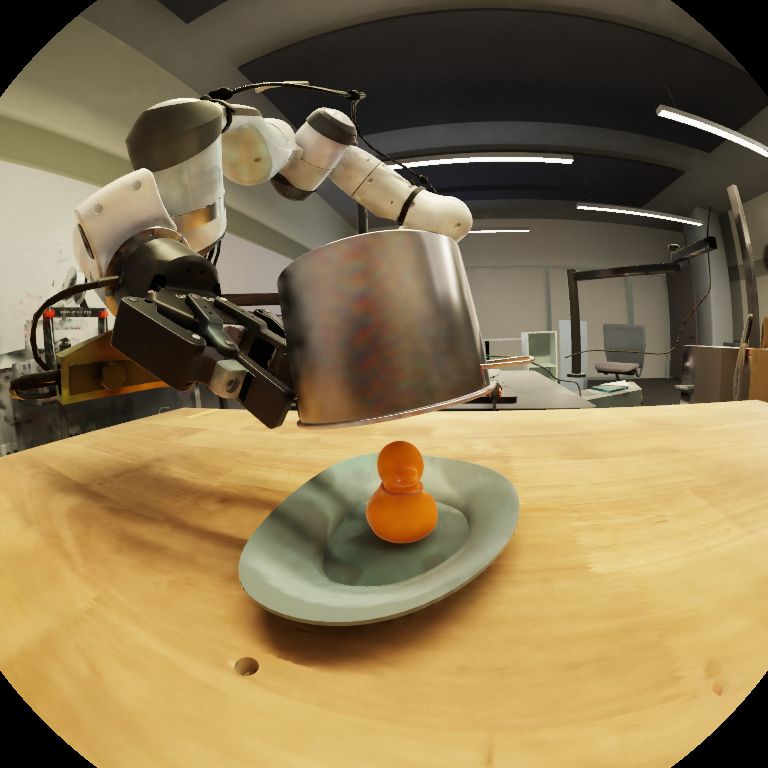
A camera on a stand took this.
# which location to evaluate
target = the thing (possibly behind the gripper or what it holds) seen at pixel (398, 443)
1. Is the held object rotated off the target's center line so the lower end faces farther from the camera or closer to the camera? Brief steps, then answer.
If it were straight, the held object would be seen about 80° from end-on
It's seen about 84° from end-on
Its rear end leans 84 - 80 = 4° farther from the camera, so its lower end points closer to the camera
Answer: Closer
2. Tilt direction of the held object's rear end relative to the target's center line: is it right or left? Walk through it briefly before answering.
Lower end at x=396, y=404
50 mm back along its center line: x=375, y=303
If it were straight, that would be at x=391, y=300
The difference has a component of 16.3 px left
At about 2.09 px/mm, that's 16.3 / 2.09 = 7.8 mm
Its rear end leans asin(7.8 / 50) = 9° that way, so its lower end points right
Answer: Left
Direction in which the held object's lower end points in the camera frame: [0.20, 0.98, 0.04]
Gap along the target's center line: 19.9 mm
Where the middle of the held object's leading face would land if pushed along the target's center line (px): x=397, y=444
